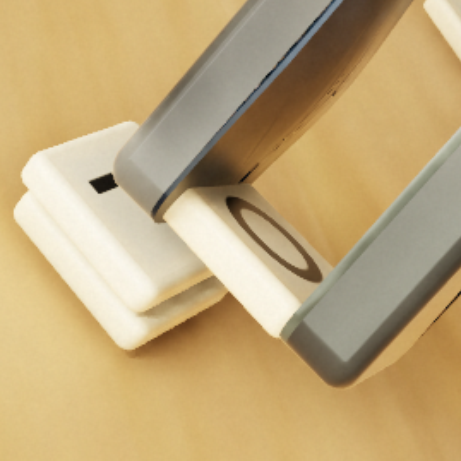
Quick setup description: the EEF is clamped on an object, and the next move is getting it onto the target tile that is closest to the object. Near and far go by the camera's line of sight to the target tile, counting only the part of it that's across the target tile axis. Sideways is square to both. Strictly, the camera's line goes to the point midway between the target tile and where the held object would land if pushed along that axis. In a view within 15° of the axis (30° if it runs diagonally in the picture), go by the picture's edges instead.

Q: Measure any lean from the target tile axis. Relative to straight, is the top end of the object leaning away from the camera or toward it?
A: It leans 17 degrees away from the camera.
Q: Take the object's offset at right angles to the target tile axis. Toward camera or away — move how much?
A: 3.0 mm away from the camera.
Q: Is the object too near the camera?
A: Yes
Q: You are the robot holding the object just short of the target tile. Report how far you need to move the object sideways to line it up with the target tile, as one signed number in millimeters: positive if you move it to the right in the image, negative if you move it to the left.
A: -12.0 mm
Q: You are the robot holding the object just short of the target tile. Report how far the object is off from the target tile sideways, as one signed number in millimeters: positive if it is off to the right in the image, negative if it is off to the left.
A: +12.0 mm
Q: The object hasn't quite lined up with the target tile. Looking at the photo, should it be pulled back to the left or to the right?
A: It should be pulled back to the left.
